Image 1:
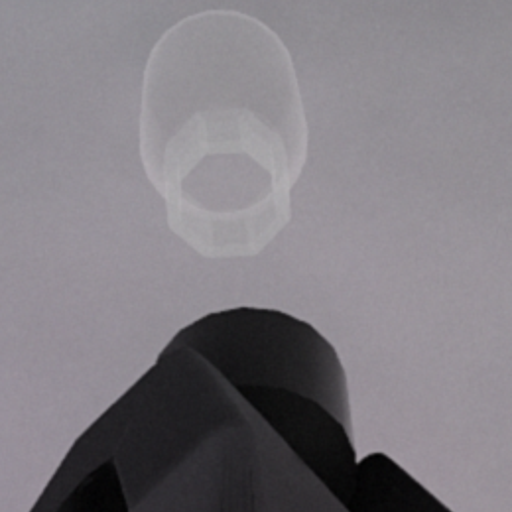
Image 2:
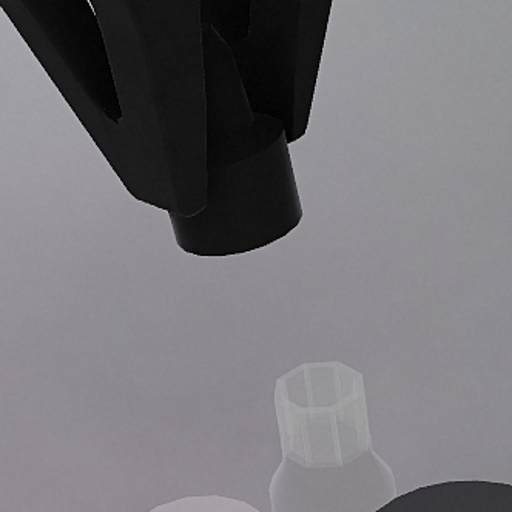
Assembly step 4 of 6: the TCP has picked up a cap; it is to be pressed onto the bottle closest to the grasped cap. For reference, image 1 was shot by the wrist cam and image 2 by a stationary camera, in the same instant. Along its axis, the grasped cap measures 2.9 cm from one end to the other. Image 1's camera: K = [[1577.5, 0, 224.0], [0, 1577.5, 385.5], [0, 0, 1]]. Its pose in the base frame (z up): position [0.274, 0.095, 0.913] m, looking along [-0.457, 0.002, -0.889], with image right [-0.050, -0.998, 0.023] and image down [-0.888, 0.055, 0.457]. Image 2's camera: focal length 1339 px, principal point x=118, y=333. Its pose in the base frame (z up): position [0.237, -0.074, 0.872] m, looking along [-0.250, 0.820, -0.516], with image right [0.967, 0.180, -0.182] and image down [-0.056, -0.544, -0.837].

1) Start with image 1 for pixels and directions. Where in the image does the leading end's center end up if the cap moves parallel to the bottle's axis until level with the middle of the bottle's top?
x=238, y=270

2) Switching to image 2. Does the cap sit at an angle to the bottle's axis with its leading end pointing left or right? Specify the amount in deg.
5 degrees right

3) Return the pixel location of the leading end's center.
x=239, y=225

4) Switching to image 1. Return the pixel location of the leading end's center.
x=248, y=392

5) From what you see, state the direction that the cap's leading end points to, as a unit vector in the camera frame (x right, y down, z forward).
[-0.01, -0.54, 0.84]

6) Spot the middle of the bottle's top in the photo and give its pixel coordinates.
x=228, y=200

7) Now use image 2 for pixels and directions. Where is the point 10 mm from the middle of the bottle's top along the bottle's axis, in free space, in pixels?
x=310, y=331

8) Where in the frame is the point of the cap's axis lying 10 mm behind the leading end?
x=222, y=162

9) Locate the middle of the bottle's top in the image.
x=318, y=386

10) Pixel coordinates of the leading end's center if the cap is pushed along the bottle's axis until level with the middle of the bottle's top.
x=264, y=391

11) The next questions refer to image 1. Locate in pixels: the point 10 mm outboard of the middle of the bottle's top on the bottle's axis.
x=231, y=235

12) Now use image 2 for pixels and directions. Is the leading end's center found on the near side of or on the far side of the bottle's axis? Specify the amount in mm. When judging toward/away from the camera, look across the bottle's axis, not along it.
0.6 mm to the far side

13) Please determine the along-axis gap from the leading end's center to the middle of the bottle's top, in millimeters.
29.0

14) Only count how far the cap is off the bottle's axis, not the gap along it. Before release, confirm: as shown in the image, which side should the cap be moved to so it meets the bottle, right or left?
Right

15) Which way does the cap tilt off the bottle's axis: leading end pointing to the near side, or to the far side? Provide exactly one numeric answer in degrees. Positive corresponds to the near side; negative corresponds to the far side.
2

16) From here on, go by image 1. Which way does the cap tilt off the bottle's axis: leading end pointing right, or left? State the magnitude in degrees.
1 degree right

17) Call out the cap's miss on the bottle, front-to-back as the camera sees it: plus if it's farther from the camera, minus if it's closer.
+8.1 mm

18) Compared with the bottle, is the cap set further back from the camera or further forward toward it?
Further back

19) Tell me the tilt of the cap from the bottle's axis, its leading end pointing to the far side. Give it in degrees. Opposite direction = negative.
-6

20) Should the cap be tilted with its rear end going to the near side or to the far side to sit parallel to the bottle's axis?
near side

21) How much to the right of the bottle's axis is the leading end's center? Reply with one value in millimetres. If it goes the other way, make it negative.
0.5
